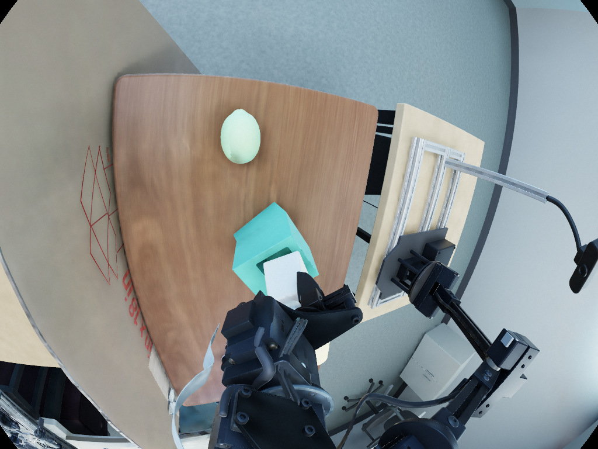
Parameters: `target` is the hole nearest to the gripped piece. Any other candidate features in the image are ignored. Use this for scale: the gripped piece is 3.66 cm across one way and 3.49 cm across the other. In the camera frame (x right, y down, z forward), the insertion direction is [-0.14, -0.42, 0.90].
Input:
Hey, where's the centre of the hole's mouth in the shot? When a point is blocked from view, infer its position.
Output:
(280, 268)

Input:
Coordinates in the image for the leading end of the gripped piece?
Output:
(286, 270)

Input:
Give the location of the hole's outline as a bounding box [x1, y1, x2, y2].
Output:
[255, 246, 305, 287]

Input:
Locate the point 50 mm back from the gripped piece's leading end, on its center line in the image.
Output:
(290, 304)

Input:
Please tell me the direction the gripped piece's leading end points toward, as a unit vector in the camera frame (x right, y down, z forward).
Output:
[-0.10, -0.41, 0.91]

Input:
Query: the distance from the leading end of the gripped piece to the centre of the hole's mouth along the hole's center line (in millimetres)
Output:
6.2 mm

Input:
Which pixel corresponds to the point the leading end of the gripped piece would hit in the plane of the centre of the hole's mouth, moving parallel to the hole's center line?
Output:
(286, 266)

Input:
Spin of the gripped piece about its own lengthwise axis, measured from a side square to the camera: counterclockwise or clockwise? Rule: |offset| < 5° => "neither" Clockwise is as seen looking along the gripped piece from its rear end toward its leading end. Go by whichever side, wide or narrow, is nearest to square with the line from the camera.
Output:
counterclockwise

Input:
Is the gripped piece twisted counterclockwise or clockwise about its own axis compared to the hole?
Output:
clockwise

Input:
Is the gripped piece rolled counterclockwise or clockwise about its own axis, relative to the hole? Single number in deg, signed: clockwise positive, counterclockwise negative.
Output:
10.4

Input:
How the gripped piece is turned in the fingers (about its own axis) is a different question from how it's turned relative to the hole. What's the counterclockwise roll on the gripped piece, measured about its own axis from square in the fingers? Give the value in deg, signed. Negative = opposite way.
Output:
-9.0

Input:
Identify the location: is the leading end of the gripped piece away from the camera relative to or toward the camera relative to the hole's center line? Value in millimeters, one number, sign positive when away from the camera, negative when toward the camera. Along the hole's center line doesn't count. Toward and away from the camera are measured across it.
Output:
-0.7

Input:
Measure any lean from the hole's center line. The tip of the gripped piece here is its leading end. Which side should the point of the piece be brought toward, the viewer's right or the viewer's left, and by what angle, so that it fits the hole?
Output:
The viewer's left, 2.2°

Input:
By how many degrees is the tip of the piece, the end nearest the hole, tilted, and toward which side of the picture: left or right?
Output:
2.2° to the right
